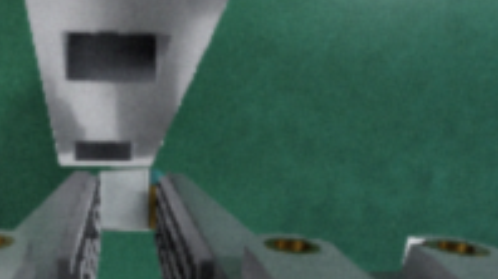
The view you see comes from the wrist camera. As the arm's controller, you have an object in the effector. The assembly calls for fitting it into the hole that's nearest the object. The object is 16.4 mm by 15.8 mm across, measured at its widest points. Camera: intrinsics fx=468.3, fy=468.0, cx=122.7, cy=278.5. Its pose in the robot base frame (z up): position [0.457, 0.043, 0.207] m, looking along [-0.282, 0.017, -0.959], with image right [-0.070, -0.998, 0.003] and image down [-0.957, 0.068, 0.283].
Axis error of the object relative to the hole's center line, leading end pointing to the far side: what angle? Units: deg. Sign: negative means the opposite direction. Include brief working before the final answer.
If it were straight, the object would be seen about 74° from end-on
It's seen about 85° from end-on
Its tail end leans 85 - 74 = 11° to the far side, so its leading end points to the near side
=> -11
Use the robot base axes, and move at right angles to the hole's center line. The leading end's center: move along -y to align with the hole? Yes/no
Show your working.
Move right ≈ -8.3 mm, along [-0.05, -1.00, -0.01]
Move to the far side ≈ 4.7 mm, along [-0.33, 0.03, -0.95]
y: -8.3 × -1.0 + 4.7 × 0.03 = 8.4 mm
=> No
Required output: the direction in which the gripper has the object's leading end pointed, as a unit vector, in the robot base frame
[0.99, -0.04, -0.15]
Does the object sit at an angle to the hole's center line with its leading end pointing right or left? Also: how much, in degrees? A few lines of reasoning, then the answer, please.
Leading end at x=132, y=171
10 mm back along its center line: x=133, y=205
If it were straight, that would be at x=133, y=205
The difference has a component of 0.4 px right
At about 3.4 px/mm, that's 0.4 / 3.4 = 0.1 mm
Its tail end leans asin(0.1 / 10) = 1° that way, so its leading end points left
=> 1° left
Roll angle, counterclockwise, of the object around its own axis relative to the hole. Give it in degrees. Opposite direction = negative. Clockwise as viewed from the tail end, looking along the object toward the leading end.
20
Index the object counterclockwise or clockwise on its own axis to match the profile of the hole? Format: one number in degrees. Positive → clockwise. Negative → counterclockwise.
20
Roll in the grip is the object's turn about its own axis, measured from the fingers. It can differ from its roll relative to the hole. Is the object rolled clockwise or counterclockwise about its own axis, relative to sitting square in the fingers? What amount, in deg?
16° counterclockwise
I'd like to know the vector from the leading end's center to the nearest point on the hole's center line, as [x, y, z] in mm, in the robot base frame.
[-1.1, 8.4, -4.4]
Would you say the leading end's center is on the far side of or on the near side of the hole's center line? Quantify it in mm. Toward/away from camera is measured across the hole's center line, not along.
Unclear from this view: somewhere between 11.0 mm to the near side and 0.0 mm. I'd look again from closer, or from another side.
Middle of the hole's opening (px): x=104, y=151
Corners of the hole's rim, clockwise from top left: x=72, y=141, x=138, y=141, x=132, y=160, x=74, y=160
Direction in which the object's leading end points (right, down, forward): [-0.03, -0.99, -0.13]
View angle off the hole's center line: 72°
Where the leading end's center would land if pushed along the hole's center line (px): x=131, y=146
